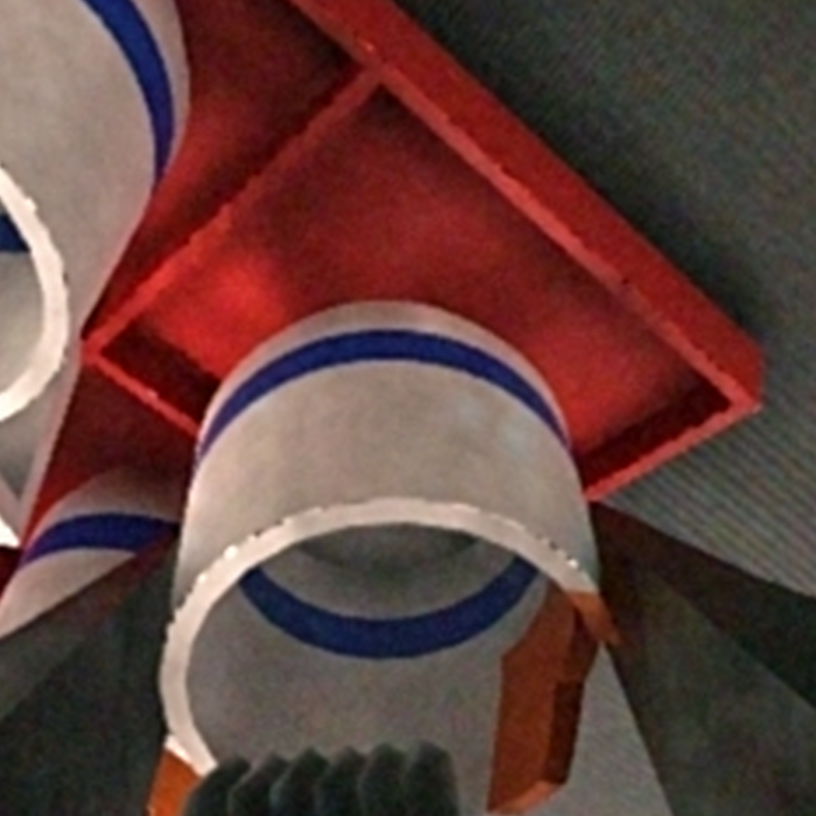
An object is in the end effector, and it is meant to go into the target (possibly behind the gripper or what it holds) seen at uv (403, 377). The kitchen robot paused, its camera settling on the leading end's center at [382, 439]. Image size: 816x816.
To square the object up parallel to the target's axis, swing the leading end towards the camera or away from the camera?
Towards
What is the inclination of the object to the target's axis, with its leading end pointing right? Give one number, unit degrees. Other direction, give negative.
-9
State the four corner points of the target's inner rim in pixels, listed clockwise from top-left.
[95, 352], [381, 80], [737, 404], [418, 587]
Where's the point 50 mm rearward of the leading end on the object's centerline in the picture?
[390, 647]
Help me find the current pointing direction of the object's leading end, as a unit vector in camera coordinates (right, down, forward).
[-0.03, -0.55, 0.84]
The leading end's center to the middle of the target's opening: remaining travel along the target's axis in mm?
14.4 mm
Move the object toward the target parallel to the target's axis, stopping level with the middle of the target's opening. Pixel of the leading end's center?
[399, 379]
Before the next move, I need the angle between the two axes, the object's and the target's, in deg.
18°
